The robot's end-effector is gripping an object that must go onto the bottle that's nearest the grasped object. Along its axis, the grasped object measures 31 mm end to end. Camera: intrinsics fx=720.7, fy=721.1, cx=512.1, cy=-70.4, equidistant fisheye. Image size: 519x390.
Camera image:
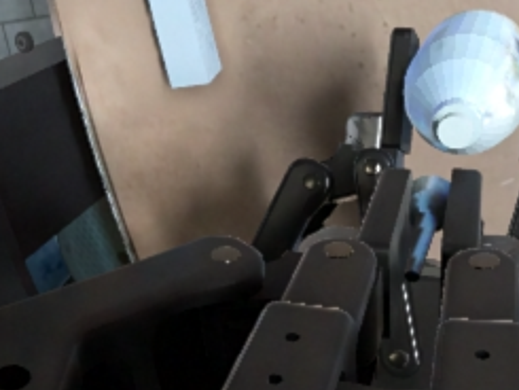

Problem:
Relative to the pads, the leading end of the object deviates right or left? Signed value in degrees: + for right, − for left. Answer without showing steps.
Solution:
3

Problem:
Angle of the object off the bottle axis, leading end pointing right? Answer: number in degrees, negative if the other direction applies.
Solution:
0

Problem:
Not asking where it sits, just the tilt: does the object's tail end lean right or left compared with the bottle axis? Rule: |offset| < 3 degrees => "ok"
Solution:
ok

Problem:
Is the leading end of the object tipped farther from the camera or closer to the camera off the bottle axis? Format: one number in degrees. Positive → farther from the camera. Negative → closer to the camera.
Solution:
-1

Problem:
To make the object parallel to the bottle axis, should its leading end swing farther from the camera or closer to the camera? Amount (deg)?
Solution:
Farther, 1 degree

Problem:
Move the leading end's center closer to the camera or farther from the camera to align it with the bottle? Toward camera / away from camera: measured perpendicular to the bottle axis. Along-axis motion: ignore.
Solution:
Closer

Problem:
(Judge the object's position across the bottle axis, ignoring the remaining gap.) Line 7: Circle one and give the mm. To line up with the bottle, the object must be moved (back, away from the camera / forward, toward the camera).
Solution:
Forward, toward the camera, 8 mm
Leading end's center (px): x=431, y=200
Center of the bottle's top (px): x=454, y=132
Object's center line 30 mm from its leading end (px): x=412, y=270
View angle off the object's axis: 29 degrees
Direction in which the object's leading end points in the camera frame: [0.03, -0.11, 0.99]
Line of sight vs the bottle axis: 23 degrees
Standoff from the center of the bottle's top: 24 mm
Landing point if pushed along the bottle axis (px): x=444, y=158
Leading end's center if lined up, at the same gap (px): x=443, y=171
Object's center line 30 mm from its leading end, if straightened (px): x=411, y=268
